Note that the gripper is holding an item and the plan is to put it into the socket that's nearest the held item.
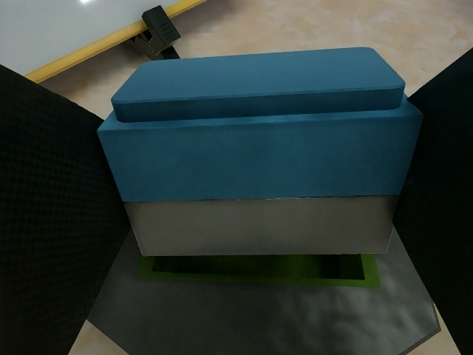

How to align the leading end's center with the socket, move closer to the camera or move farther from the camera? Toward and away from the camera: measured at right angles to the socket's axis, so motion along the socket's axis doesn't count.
Farther
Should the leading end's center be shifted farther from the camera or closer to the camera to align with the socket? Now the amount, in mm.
Farther, 1.5 mm
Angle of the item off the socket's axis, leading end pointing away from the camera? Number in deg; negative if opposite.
-17
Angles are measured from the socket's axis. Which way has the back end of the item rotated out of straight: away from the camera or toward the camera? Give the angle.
Away from the camera, 17°
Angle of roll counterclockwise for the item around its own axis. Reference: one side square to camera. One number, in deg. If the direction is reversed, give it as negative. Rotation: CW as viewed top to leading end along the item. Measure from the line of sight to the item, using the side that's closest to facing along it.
-2
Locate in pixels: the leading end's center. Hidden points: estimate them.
[260, 213]
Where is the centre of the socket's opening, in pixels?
[257, 227]
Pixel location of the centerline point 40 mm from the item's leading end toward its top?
[253, 84]
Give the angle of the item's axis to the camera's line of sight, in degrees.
47 deg
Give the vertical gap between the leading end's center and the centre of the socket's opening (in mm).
11.6 mm
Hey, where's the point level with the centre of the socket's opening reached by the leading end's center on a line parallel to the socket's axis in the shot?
[258, 231]
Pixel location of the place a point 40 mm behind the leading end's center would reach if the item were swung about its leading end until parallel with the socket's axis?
[268, 115]
